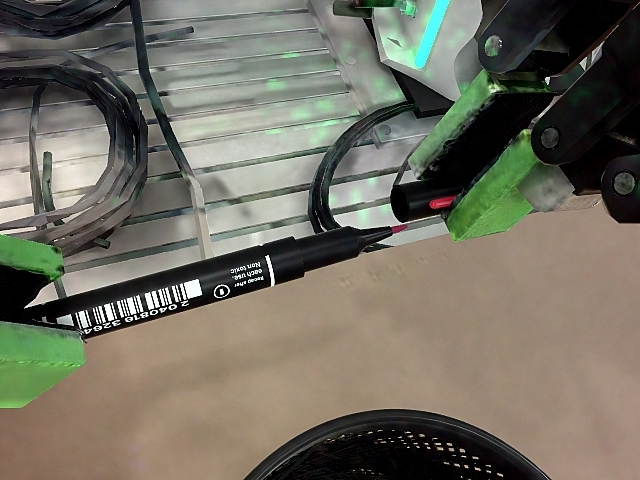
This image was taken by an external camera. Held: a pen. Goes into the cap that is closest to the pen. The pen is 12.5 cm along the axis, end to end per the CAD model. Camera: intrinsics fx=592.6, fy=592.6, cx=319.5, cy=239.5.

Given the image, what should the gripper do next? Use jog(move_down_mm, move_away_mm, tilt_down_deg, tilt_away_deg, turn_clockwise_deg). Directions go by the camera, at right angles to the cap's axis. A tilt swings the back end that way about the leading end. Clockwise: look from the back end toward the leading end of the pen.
jog(-6.4, 7.2, -3, -5, 0)
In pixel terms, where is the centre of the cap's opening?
(399, 203)
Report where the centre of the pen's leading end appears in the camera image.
(407, 226)
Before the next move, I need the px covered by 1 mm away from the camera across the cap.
1.7
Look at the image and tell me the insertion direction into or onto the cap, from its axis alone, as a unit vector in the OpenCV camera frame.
[0.92, -0.20, 0.34]
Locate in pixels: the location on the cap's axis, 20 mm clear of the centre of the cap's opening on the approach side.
(333, 217)
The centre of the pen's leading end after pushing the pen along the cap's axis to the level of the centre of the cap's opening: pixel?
(417, 224)
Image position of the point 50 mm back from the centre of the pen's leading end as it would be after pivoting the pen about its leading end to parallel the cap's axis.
(223, 267)
